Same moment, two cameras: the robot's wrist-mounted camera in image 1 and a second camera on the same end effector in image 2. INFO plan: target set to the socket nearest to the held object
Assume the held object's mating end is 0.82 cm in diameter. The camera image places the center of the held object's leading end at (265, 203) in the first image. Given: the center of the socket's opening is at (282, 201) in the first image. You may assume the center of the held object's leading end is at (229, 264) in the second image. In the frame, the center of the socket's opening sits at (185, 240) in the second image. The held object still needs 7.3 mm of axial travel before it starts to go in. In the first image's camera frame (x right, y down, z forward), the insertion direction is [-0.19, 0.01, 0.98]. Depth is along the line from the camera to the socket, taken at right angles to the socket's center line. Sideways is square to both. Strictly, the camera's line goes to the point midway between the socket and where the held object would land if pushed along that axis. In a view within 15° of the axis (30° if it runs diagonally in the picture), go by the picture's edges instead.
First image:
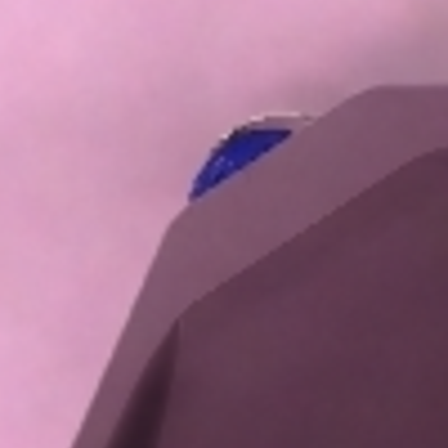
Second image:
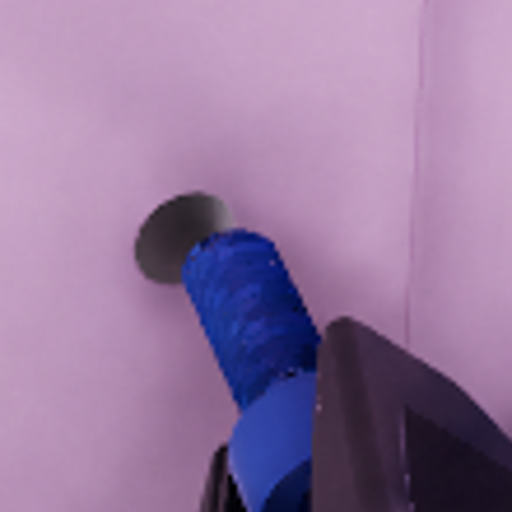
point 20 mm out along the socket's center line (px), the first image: (338, 282)
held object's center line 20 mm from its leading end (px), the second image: (306, 428)
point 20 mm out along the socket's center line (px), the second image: (286, 372)
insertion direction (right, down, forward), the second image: [-0.44, -0.56, 0.71]
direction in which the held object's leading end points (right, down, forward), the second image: [-0.32, -0.65, 0.69]
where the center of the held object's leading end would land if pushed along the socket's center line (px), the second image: (194, 219)
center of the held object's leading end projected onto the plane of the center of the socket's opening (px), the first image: (249, 179)
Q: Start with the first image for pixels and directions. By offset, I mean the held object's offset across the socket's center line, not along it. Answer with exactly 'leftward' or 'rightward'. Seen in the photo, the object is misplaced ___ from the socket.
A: leftward
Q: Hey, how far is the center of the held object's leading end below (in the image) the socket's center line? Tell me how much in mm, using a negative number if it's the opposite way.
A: -1.2
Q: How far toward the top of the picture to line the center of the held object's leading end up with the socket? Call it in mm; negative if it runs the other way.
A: -1.2
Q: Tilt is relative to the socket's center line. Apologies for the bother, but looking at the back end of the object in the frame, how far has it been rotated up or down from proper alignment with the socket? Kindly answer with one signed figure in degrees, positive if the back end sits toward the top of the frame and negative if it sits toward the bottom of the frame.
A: -8°
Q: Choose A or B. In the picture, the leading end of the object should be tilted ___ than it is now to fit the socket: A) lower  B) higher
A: A
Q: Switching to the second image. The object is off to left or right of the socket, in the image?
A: Right
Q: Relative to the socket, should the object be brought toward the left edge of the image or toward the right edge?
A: It should be brought toward the left edge.
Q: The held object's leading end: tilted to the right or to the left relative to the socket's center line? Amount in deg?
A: right, 9°
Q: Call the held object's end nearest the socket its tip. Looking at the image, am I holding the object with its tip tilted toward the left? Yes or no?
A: No
